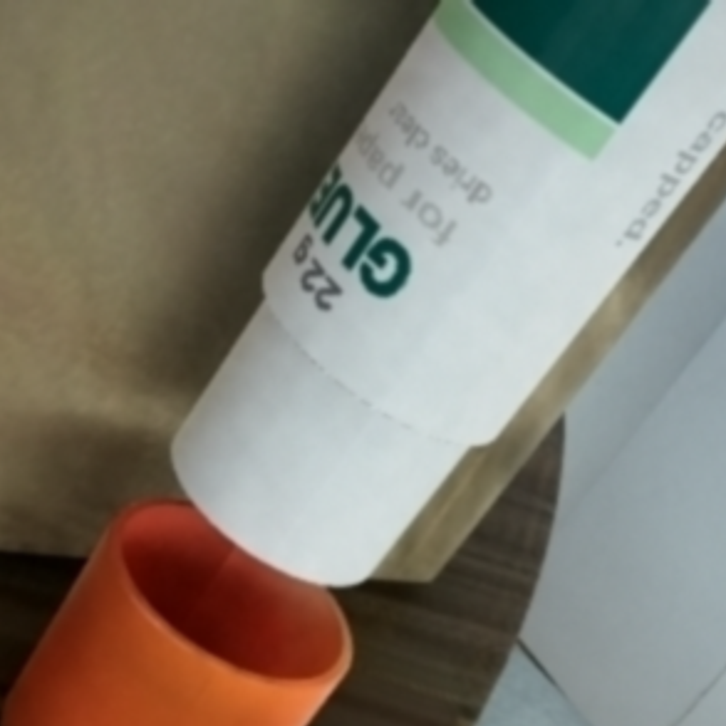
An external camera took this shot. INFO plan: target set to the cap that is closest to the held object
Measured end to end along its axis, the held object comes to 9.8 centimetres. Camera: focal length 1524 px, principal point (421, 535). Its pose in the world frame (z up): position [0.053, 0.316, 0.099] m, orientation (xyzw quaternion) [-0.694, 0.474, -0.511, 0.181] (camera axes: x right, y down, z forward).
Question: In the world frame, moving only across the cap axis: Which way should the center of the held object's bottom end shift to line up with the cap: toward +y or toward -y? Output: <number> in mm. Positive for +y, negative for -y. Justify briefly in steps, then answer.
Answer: Move to the right ≈ 1.4 mm, along [-0.16, -0.99, 0.00]
Move further from the camera ≈ -8.2 mm, along [0.99, -0.16, 0.00]
y: 1.4 × -0.99 + -8.2 × -0.16 = -0.1 mm
Answer: -0.1
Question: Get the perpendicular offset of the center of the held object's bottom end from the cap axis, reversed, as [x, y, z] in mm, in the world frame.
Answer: [-8.3, -0.1, 0.0]
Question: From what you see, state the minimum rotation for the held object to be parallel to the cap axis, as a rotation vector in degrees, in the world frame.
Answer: [-2, 1, 0]
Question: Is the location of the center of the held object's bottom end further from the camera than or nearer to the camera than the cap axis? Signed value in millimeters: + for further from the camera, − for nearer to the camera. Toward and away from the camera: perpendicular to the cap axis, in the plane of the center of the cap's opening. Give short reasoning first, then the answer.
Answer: Leading end at (276, 501), cap at (235, 589)
Gap along the axis ≈ 6.1 mm
Pushed straight in, it lands at (246, 546)
Its miss has a component of 41.1 px further from the camera
Scale that way ≈ 5.02 px/mm
Offset = 41.1 / 5.02 = 8.2 mm
Answer: 8.2
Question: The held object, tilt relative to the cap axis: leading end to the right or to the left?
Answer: Left
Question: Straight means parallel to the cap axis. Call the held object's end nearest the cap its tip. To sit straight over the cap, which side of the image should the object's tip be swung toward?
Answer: Right
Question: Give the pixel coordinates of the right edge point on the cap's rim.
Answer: (340, 658)
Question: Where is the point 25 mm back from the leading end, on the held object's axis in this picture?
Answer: (418, 303)
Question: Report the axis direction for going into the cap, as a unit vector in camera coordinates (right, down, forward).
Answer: [-0.54, 0.74, 0.41]
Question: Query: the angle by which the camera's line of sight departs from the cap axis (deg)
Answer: 60
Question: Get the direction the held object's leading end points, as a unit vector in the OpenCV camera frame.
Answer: [-0.56, 0.72, 0.42]
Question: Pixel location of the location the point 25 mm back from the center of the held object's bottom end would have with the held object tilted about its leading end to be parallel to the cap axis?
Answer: (412, 298)
